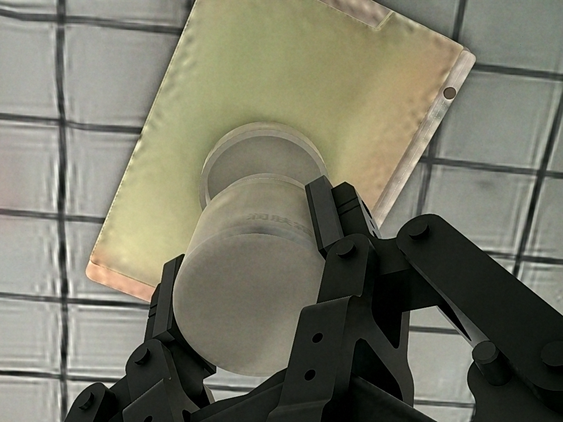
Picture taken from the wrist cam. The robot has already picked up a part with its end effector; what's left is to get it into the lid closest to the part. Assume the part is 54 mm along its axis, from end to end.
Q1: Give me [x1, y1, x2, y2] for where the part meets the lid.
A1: [120, 90, 430, 400]
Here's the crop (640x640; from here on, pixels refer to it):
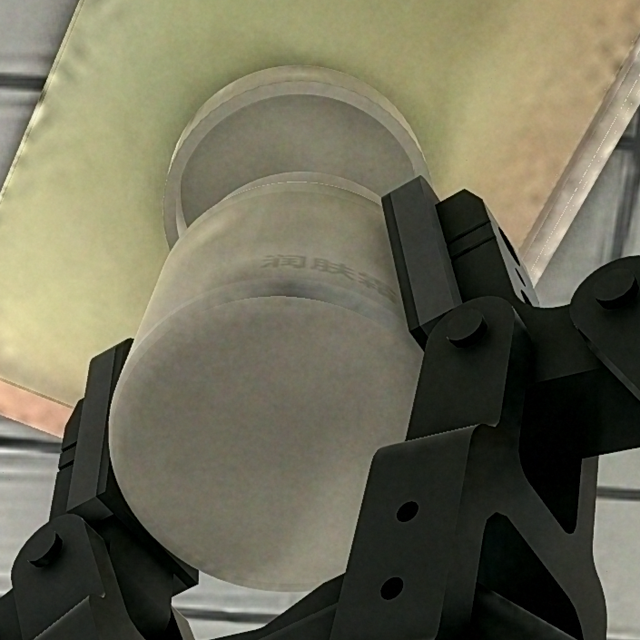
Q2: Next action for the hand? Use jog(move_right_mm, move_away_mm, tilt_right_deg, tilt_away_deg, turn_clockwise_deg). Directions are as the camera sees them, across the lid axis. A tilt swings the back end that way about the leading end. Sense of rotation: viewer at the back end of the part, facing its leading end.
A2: jog(-0.2, -11.5, 4, -2, 0)
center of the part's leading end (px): [304, 286]
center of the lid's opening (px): [299, 214]
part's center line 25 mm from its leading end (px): [296, 353]
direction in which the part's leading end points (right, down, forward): [0.03, -0.39, 0.92]
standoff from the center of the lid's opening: 4.6 mm
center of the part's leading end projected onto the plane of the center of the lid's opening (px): [304, 276]
